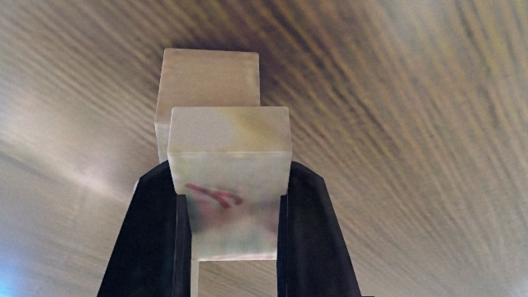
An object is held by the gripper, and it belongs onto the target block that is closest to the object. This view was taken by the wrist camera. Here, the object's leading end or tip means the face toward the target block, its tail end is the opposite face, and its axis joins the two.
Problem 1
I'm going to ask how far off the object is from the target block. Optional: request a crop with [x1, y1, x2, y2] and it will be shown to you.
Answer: [90, 7, 380, 297]
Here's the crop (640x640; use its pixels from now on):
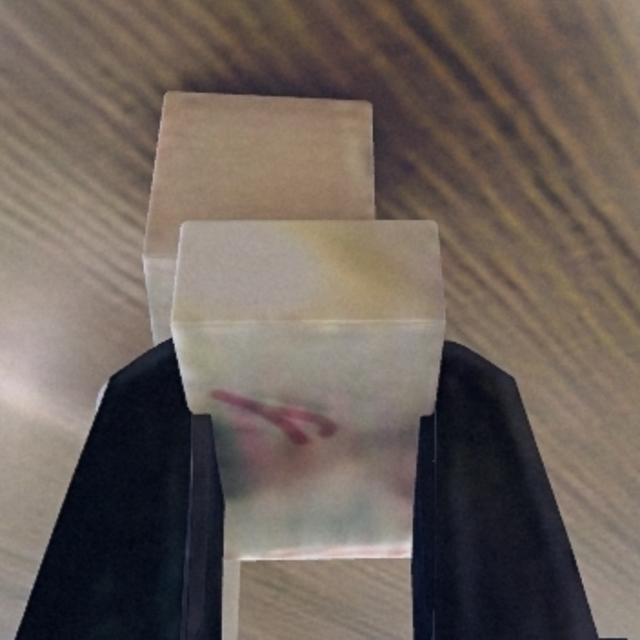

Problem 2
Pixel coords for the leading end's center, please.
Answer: [315, 365]

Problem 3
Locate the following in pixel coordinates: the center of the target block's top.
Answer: [259, 328]

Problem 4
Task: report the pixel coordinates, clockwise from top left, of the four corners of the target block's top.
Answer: [138, 255], [378, 264], [359, 388], [157, 383]

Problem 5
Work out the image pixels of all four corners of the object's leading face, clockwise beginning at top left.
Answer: [180, 217], [437, 216], [410, 469], [227, 472]

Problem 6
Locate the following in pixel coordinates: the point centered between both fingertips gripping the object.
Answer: [314, 400]

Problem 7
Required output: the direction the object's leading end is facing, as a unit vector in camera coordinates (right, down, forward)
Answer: [-0.04, -0.80, 0.60]

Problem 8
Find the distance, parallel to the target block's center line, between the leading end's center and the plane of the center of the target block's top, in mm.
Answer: 2 mm

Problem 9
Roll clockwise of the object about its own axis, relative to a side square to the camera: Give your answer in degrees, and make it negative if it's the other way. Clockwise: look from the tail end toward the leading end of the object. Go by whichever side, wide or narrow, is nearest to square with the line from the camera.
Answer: -1

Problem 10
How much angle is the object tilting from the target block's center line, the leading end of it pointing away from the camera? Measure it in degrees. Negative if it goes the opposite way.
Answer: 1

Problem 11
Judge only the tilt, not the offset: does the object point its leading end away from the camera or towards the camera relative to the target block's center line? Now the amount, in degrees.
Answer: 1° away

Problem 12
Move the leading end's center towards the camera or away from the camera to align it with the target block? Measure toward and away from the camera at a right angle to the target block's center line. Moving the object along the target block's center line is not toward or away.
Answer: towards

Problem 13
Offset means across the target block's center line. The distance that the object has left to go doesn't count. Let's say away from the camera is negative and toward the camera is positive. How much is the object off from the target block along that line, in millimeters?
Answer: -5 mm

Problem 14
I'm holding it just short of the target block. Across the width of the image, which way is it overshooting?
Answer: To the right.

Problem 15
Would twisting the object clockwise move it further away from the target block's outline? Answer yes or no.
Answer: No

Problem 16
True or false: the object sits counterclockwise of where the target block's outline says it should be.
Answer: True.
